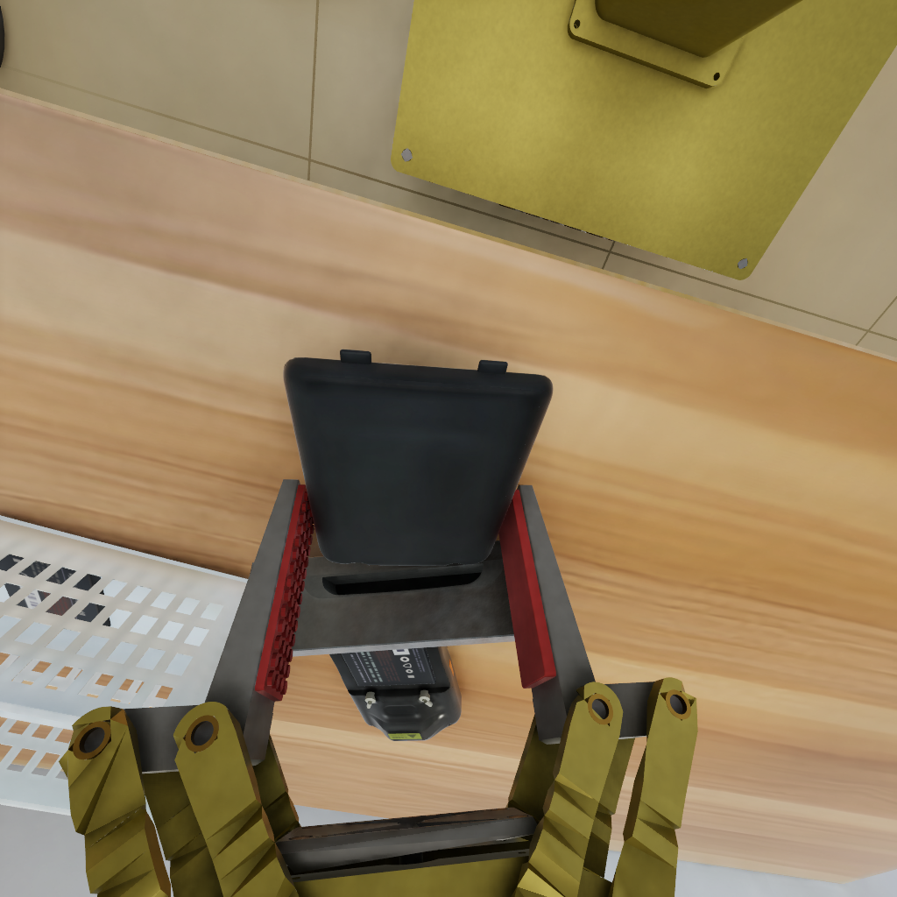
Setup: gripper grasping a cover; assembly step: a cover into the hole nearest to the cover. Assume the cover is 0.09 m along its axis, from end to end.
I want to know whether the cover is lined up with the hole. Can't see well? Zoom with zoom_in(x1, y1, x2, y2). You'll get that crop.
zoom_in(100, 250, 660, 810)
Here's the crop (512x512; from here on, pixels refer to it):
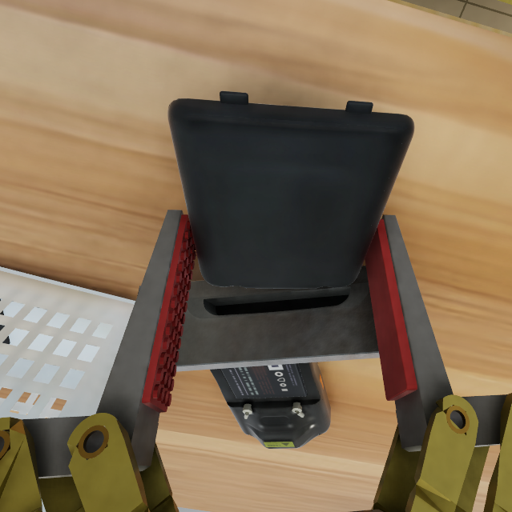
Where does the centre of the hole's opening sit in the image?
[275, 302]
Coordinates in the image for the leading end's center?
[280, 283]
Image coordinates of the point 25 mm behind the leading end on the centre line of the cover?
[284, 250]
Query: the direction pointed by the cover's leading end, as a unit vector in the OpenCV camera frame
[-0.12, 0.70, 0.71]
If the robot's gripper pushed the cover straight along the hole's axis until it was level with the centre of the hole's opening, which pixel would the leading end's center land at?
[285, 289]
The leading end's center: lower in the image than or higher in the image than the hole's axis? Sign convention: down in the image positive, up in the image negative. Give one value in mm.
-5.6
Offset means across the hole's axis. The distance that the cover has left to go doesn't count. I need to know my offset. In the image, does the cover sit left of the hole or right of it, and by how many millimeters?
Right of it, 4.3 mm
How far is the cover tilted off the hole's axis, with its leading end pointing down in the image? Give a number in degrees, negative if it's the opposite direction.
+13.6
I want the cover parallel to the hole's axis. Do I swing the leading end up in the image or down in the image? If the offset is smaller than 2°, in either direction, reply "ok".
up
